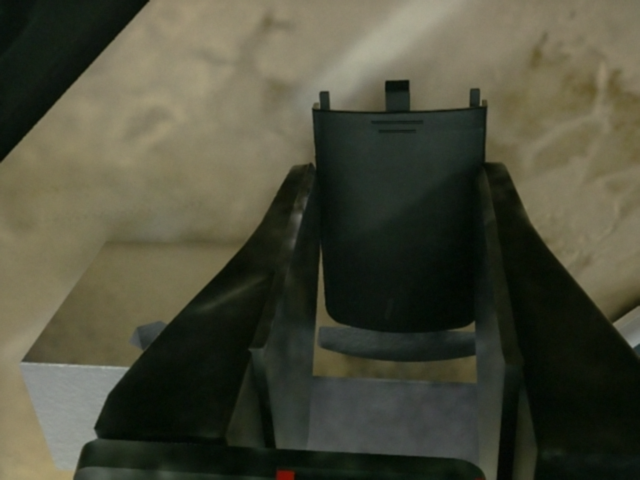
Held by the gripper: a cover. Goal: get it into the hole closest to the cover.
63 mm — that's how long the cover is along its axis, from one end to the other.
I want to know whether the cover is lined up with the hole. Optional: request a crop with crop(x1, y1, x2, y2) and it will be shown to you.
crop(190, 0, 580, 390)
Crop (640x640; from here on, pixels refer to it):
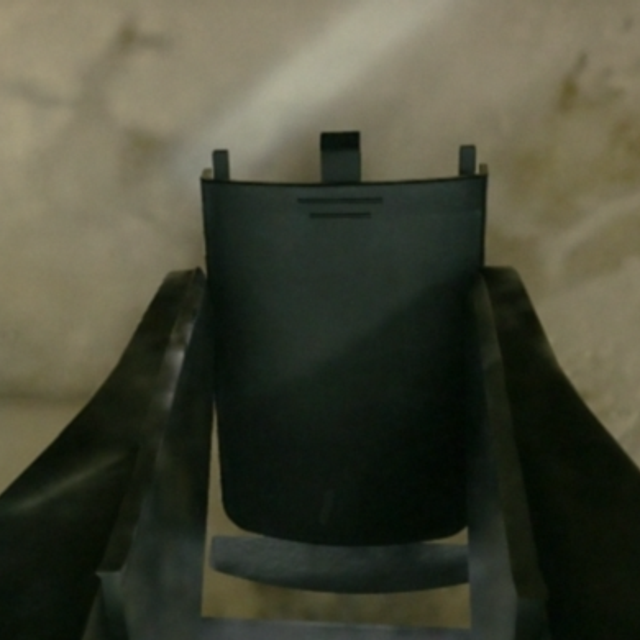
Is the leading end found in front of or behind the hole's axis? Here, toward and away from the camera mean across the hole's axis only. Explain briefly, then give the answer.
Leading end at (347, 536), hole at (344, 566)
Gap along the axis ≈ 4.6 mm
Pushed straight in, it lands at (347, 559)
Its miss has a component of 6.4 px away from the viewer
Scale that way ≈ 4.2 px/mm
Offset = 6.4 / 4.2 = 1.5 mm
Answer: Behind
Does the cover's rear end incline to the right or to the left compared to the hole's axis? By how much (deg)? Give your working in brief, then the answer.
Leading end at (347, 536)
50 mm back along its center line: (342, 221)
If it were straight, that would be at (342, 235)
The difference has a component of 0.5 px to the left
At about 7.59 px/mm, that's 0.5 / 7.59 = 0.1 mm
Its rear end leans asin(0.1 / 50) = 0° that way
Answer: 0 degrees
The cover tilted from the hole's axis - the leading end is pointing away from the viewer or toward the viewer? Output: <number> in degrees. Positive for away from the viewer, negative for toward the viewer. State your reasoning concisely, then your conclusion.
Leading end at (347, 536)
50 mm back along its center line: (342, 221)
If it were straight, that would be at (342, 235)
The difference has a component of 15.3 px away from the viewer
At about 3.16 px/mm, that's 15.3 / 3.16 = 4.8 mm
Its rear end leans asin(4.8 / 50) = 6° that way, so its leading end points toward the viewer
Answer: -6
